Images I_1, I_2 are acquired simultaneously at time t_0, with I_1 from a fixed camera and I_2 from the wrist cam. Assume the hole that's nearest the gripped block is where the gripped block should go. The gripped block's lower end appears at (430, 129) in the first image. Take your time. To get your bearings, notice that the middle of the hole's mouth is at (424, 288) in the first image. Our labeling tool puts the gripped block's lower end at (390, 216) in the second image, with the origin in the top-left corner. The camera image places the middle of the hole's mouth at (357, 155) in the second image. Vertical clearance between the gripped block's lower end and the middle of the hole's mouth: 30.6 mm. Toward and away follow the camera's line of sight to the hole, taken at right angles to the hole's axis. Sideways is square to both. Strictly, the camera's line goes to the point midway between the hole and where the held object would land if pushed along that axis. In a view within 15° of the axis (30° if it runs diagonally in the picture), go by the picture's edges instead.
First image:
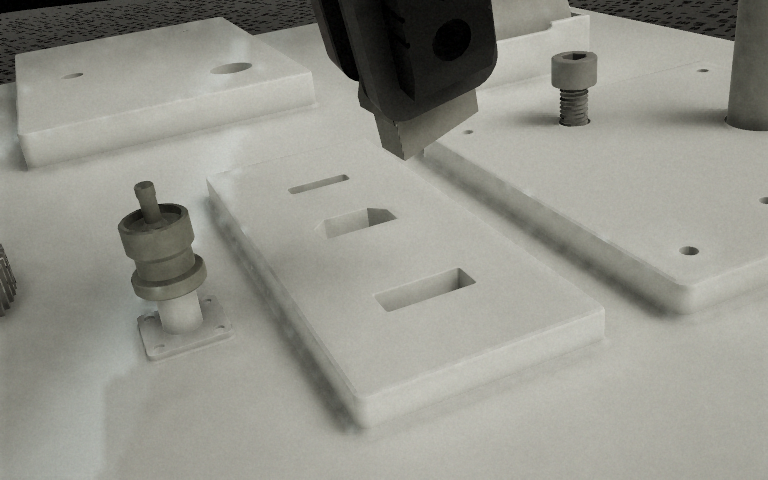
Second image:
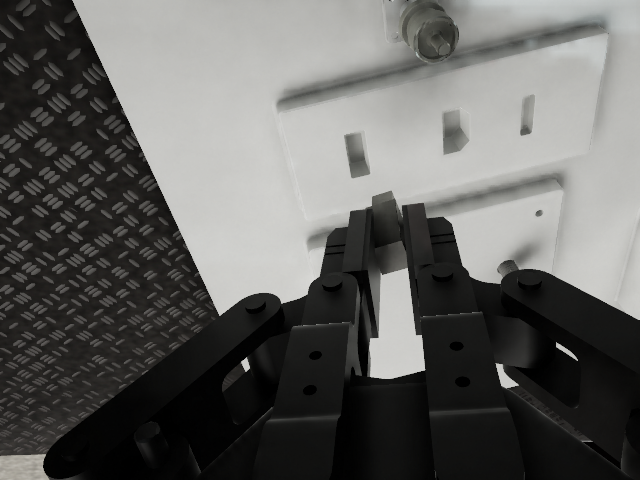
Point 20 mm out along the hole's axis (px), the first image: (415, 196)
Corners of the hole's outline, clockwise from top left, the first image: (371, 294), (458, 266), (476, 282), (387, 311)
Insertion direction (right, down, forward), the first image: [0.11, 0.88, 0.46]
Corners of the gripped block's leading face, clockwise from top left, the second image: (371, 196), (391, 190), (409, 236), (390, 241)
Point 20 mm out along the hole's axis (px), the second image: (370, 186)
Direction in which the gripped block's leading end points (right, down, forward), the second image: [0.10, -0.52, 0.85]
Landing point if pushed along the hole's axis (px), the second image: (370, 166)
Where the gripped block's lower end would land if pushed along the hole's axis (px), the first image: (442, 271)

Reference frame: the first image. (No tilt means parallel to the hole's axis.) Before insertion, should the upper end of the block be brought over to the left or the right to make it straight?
right

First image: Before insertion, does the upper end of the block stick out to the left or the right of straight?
left

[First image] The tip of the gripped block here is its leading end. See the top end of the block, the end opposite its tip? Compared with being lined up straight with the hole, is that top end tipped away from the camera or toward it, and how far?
Toward the camera, 17 degrees.

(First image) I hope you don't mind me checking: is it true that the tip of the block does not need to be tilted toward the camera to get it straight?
No

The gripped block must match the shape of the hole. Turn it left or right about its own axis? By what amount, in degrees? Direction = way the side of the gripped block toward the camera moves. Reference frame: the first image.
Left, 12 degrees

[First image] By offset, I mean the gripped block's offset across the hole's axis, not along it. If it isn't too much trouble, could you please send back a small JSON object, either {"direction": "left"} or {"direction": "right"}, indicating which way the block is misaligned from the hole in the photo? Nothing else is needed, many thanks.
{"direction": "right"}

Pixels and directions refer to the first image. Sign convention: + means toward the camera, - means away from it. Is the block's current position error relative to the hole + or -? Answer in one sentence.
The error is -.

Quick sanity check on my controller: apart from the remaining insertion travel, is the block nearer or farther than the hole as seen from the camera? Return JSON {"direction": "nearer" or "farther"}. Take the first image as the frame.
{"direction": "farther"}

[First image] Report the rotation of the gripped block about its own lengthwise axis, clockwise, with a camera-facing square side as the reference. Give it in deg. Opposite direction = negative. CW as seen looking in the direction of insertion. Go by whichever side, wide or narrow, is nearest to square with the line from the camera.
-35
